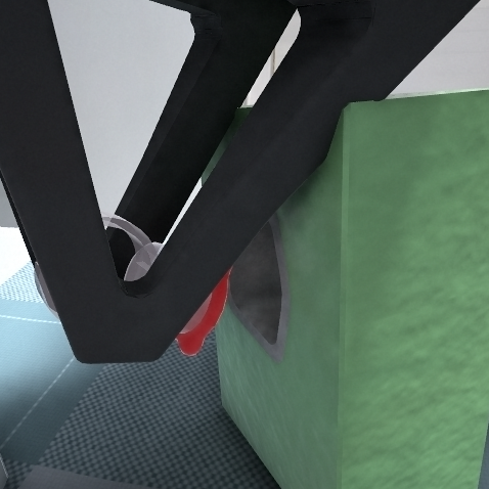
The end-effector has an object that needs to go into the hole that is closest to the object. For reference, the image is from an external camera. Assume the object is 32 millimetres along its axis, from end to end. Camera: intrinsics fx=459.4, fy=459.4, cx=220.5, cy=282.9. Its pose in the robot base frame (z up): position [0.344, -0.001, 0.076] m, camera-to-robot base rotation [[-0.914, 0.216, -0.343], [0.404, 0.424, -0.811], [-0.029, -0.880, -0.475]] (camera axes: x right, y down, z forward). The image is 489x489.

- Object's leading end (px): (198, 293)
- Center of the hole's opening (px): (251, 273)
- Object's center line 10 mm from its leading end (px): (157, 284)
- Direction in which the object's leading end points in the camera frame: [0.76, 0.19, 0.62]
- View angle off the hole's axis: 67°
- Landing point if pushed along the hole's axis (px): (254, 280)
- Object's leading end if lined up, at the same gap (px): (196, 286)
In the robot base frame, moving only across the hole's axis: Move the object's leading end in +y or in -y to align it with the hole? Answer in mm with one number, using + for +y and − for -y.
-2
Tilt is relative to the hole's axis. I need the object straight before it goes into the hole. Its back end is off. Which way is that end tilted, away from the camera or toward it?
Toward the camera.
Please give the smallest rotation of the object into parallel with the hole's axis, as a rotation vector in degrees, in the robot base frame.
[0, 29, -8]
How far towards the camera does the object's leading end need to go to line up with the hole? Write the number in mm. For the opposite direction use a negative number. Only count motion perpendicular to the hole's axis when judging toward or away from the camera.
-1
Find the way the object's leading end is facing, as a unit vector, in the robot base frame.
[-0.87, -0.11, -0.49]
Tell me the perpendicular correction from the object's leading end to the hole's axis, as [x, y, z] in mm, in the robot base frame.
[0.0, -1.5, 1.1]
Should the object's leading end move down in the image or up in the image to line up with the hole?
Up
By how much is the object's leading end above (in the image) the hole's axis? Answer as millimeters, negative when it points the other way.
-2
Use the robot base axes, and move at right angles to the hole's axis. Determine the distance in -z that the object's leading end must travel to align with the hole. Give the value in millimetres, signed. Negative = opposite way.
-1
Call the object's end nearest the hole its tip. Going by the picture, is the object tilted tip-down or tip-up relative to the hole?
tip-down
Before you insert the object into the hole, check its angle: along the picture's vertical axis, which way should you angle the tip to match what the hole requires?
Up
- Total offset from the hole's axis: 2 mm
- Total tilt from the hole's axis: 30°
